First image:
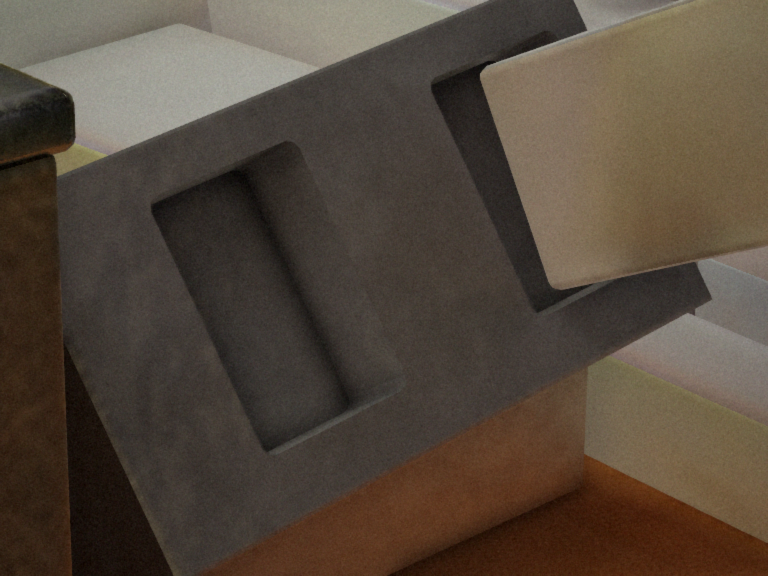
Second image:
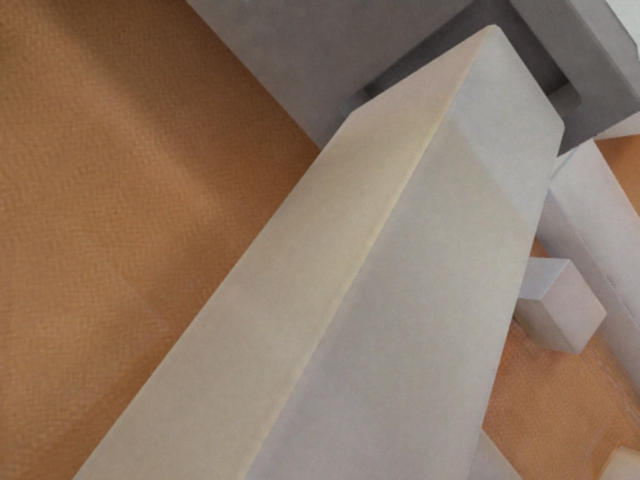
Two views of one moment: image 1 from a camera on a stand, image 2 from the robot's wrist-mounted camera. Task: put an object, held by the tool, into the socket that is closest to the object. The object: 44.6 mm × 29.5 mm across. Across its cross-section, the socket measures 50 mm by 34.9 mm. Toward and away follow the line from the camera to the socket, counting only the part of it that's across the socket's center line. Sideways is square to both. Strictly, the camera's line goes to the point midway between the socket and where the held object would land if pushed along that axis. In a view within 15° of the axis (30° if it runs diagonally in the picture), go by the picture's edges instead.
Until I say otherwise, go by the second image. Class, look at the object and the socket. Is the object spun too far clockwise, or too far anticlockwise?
clockwise

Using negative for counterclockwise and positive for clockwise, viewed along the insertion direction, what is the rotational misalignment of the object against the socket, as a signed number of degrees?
+3°

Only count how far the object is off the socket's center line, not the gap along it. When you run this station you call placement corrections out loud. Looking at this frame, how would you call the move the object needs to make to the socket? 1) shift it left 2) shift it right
1

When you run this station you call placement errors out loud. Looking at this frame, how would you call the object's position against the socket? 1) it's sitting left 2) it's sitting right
2

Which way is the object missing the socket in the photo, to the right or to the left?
It's missing it to the right.

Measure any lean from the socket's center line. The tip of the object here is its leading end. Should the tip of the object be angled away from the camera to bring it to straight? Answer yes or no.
yes

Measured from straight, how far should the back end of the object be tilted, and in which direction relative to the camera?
4°, toward the camera

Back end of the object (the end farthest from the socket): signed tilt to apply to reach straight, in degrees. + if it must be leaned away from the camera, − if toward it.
-4°

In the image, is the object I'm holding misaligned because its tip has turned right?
Yes

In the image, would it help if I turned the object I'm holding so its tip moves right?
No

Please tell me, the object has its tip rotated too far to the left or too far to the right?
Too far to the right.
